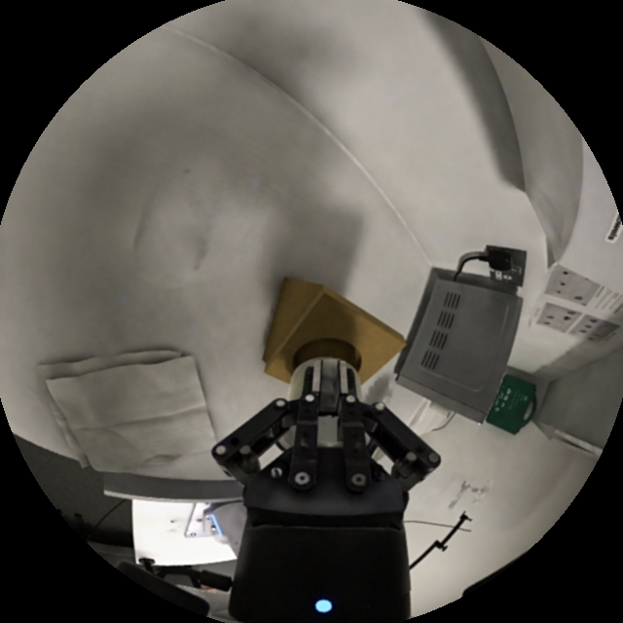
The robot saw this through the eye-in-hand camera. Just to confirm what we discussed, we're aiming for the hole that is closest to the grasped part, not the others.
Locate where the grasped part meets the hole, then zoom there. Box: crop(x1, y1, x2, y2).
crop(240, 300, 390, 450)
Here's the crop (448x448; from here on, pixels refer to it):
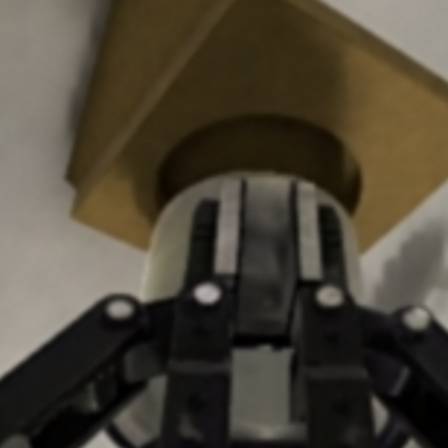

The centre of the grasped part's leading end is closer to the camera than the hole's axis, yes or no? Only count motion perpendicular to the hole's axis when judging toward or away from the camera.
No

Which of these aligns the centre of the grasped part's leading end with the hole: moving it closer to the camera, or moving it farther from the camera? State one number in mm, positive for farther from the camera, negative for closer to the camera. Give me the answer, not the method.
-18.2

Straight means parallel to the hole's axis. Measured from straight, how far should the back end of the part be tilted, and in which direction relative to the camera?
5°, away from the camera

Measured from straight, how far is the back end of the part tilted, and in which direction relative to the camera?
5°, toward the camera

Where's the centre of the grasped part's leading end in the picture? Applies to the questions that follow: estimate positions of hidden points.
(254, 245)

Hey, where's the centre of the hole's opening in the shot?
(258, 195)

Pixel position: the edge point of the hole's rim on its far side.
(260, 261)

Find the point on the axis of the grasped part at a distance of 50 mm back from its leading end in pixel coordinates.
(251, 346)

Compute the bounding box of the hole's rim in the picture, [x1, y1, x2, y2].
[153, 113, 362, 261]

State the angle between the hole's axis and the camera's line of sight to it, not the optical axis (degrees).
45 deg

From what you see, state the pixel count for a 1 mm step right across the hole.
2.6

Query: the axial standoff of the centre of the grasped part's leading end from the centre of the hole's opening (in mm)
9.8 mm

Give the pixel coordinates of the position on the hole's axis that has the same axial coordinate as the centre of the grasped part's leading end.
(259, 214)

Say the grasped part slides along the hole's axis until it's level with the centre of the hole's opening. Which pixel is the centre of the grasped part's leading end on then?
(254, 227)

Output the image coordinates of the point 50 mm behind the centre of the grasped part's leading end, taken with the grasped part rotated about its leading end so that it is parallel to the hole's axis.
(257, 354)
